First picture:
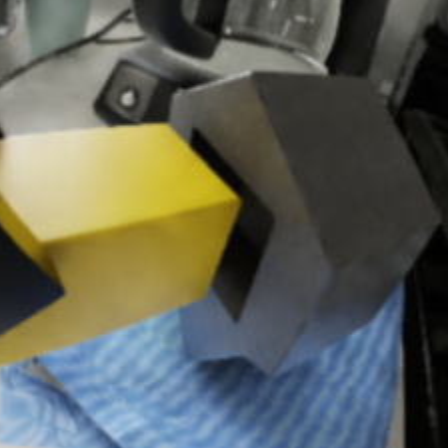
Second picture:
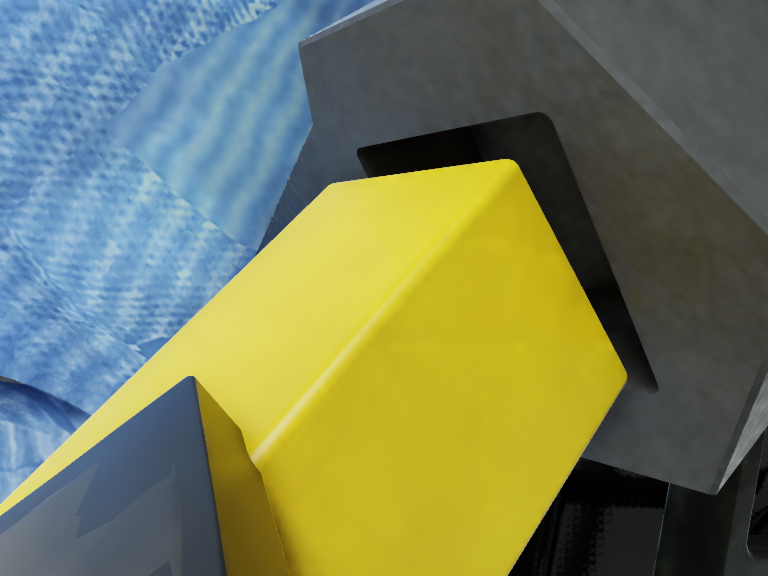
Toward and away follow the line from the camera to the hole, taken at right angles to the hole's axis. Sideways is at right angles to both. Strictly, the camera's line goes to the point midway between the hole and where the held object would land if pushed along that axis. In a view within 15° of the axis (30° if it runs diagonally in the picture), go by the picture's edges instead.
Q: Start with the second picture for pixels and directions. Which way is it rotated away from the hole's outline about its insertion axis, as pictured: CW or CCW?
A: CW

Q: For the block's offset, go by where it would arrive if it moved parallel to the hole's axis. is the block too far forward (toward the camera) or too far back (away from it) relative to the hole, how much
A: too far forward, 4.5 mm

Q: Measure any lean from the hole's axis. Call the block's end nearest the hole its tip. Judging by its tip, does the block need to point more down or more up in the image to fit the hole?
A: down

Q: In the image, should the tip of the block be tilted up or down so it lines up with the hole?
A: down
